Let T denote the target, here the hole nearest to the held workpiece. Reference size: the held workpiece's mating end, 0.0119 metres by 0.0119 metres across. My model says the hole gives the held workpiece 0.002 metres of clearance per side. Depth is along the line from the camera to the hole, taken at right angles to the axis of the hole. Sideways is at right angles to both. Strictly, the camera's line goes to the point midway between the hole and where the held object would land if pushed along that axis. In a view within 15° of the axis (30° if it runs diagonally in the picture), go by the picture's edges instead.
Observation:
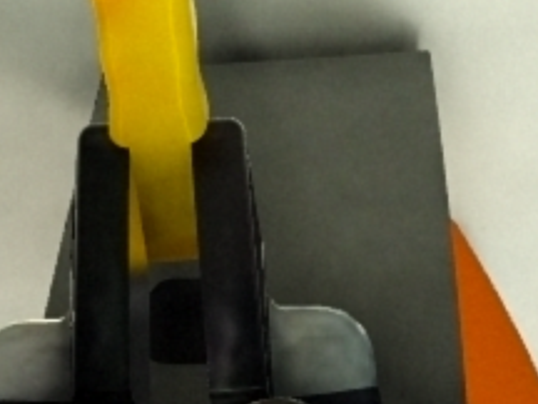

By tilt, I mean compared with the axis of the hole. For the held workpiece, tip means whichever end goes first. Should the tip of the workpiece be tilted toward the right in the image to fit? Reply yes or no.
yes

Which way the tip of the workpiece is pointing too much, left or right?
It points too much to the left.

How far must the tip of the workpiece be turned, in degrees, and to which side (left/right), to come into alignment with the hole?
10.2 degrees, right

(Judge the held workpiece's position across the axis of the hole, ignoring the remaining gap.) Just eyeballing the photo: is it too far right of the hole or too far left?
It's too far right.

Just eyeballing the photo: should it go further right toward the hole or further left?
It should go further left.

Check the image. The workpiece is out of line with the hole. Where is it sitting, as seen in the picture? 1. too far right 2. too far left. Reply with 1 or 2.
1

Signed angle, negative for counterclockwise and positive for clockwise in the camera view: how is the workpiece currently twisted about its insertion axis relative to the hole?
-8.1°

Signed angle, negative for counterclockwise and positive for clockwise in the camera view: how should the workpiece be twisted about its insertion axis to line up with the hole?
8.1°

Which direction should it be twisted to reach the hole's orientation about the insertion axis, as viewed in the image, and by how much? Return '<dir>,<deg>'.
clockwise,8.1

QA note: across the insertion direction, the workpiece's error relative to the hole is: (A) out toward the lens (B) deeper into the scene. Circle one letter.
B

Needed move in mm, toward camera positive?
4 mm

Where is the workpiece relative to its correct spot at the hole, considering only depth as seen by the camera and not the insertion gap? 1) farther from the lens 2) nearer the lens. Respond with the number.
1

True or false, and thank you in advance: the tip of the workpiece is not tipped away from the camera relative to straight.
True

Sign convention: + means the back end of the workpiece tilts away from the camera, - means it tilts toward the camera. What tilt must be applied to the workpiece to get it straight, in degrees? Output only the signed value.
-9.6
